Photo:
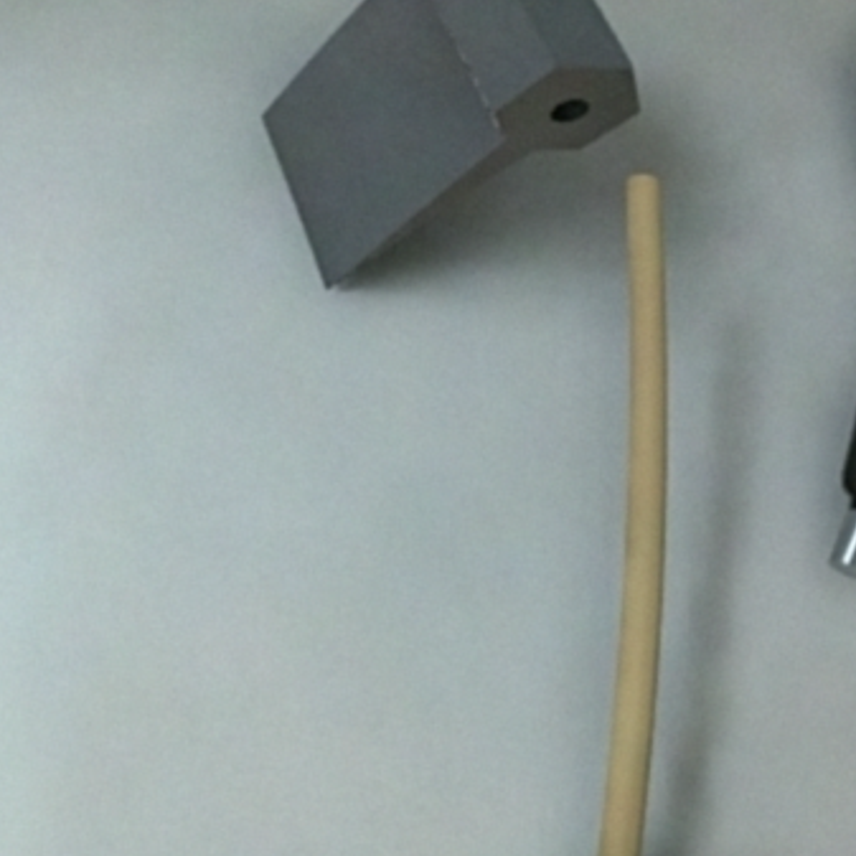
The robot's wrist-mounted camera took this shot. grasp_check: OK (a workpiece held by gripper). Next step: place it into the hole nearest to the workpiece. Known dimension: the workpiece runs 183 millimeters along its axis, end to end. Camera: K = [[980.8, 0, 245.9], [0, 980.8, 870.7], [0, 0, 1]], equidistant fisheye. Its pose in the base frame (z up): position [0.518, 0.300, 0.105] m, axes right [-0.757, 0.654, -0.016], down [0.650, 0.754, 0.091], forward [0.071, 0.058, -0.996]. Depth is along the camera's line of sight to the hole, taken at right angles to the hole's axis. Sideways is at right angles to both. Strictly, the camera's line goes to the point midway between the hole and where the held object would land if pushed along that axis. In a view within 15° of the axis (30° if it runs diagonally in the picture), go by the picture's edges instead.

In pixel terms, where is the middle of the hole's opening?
[569, 111]
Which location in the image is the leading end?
[642, 182]
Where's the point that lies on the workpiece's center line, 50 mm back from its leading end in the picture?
[644, 558]
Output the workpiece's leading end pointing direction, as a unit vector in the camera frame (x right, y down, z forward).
[0.05, -0.97, -0.23]
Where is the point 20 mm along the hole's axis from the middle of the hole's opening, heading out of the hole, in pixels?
[631, 240]
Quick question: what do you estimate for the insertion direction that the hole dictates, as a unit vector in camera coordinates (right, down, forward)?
[-0.26, -0.96, -0.08]
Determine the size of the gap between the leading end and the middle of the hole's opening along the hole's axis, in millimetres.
9.2 mm
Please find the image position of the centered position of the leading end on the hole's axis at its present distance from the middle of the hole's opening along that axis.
[598, 168]
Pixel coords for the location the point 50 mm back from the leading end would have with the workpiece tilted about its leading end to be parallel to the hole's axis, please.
[783, 549]
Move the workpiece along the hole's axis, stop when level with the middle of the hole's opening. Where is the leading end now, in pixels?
[615, 127]
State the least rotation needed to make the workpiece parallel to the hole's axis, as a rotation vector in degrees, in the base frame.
[7, -3, 18]
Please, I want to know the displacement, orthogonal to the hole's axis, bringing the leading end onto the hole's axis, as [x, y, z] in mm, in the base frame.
[7.1, -3.4, 4.3]
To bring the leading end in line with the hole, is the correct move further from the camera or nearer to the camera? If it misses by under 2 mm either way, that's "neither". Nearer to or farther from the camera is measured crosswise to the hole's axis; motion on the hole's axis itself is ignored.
nearer
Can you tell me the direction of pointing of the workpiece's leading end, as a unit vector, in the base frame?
[-0.68, -0.72, 0.14]
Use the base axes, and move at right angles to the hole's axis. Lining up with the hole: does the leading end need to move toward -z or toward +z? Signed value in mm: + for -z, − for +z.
-4.3
